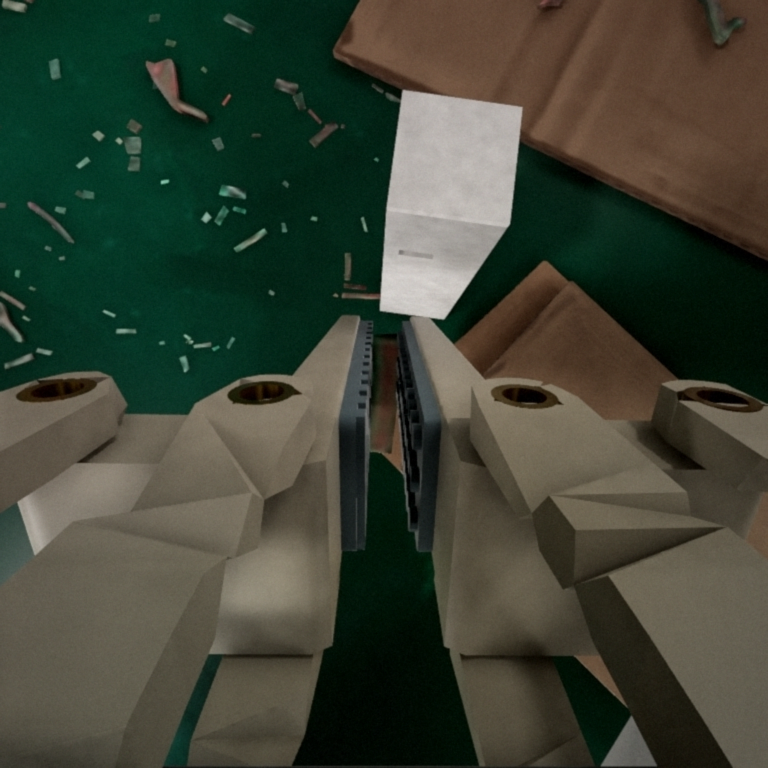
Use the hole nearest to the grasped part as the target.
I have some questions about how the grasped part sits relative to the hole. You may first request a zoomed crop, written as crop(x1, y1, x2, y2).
crop(260, 210, 540, 490)
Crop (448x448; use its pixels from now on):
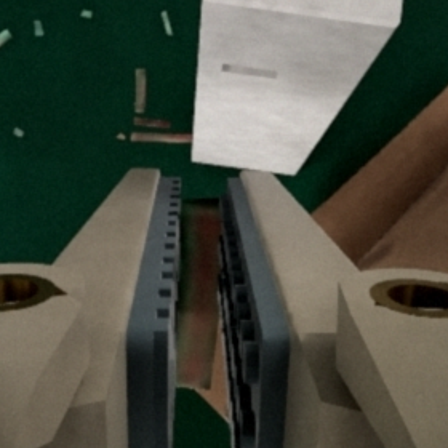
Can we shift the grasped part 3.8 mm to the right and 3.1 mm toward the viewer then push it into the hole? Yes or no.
No. Roll the grasped part 3° clockwise, as seen from its tail end. Then make that move, and slide it straight in.
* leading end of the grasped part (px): (208, 195)
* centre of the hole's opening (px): (250, 71)
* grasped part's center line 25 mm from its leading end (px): (190, 357)
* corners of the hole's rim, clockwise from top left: (222, 63), (279, 71), (276, 79), (221, 71)
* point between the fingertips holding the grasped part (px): (199, 243)
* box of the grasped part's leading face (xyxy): [183, 190, 234, 199]
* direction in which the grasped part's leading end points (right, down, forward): [0.11, -0.99, 0.10]
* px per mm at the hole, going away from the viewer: 2.6
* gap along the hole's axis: 19.1 mm
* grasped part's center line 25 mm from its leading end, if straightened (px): (187, 356)
